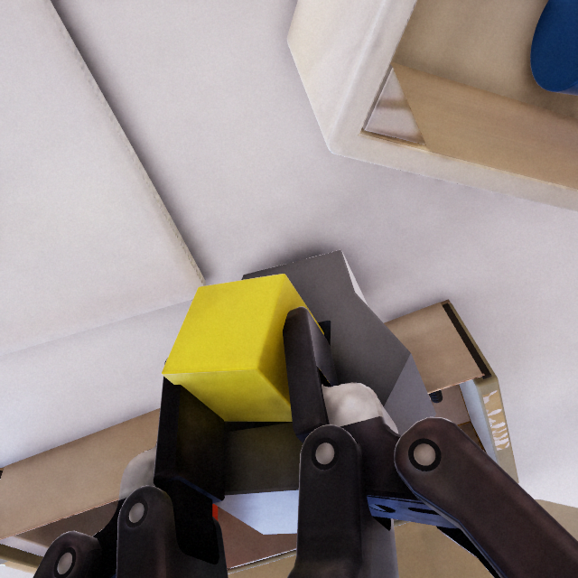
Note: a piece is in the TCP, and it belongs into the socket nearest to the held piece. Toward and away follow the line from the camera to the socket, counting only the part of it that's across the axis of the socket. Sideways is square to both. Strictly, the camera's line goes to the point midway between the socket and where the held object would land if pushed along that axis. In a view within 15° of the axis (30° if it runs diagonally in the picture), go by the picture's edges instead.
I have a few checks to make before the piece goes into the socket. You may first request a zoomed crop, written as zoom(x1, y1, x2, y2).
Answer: zoom(190, 290, 380, 480)
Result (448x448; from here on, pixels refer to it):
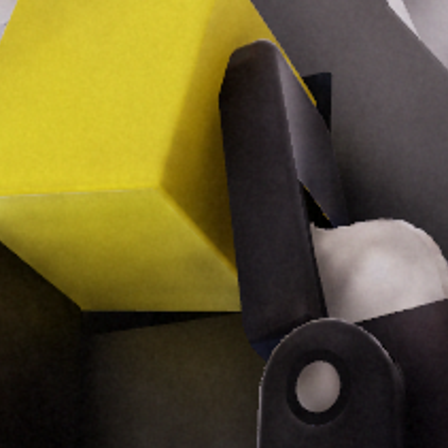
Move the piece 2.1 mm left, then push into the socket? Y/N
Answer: No. That move goes the wrong way. Turn the piece 9° counterclockwise, as seen from its rear end. Move the piece 2.1 mm right. Then push it straight in.
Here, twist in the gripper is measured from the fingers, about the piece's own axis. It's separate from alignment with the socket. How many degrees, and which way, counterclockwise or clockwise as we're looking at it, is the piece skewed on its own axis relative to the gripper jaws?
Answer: 21 degrees clockwise
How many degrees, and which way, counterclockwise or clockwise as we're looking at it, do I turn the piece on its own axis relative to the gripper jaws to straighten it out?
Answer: 21 degrees counterclockwise
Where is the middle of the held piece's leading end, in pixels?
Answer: (194, 205)
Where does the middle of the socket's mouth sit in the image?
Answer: (210, 198)
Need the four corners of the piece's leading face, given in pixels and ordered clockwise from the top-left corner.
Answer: (131, 114), (318, 101), (273, 318), (67, 312)
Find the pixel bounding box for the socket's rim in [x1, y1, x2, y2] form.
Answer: [79, 71, 331, 336]
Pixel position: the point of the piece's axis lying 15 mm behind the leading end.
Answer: (140, 143)
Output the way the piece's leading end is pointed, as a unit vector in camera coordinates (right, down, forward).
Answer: [0.42, 0.62, 0.66]
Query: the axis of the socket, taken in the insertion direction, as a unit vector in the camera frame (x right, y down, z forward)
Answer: [0.40, 0.62, 0.67]
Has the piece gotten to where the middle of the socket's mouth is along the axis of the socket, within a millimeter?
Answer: Yes
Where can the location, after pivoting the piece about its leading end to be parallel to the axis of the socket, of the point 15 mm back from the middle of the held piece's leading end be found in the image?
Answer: (142, 143)
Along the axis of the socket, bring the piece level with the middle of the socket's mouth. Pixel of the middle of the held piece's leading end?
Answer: (197, 208)
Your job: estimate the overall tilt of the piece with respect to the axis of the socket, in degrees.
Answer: 1
